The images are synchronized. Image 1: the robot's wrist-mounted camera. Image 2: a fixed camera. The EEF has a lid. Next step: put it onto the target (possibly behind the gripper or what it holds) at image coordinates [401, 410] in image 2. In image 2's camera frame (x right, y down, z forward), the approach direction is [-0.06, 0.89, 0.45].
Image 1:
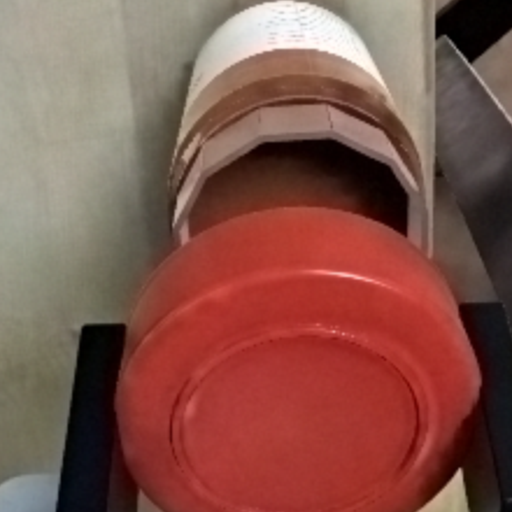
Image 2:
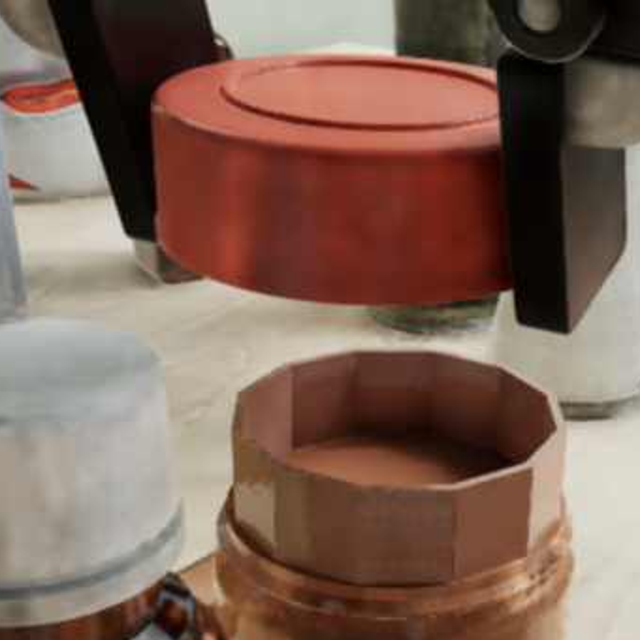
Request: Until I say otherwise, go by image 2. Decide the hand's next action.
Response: Shift the lid 4.9 mm right and 2.5 mm to the far side. Then push it straight on.
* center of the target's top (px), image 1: x=302, y=251
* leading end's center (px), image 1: x=293, y=358
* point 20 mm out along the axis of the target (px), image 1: x=309, y=308
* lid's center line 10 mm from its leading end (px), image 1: x=296, y=396
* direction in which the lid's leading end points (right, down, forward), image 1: [0.02, -0.45, 0.89]
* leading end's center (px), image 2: x=368, y=232
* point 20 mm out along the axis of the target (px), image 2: x=403, y=282
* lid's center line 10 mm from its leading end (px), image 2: x=369, y=160
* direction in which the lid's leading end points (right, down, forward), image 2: [-0.07, 0.88, 0.46]
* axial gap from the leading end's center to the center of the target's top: 28.0 mm
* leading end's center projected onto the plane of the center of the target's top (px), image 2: x=368, y=417
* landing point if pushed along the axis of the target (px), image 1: x=287, y=273
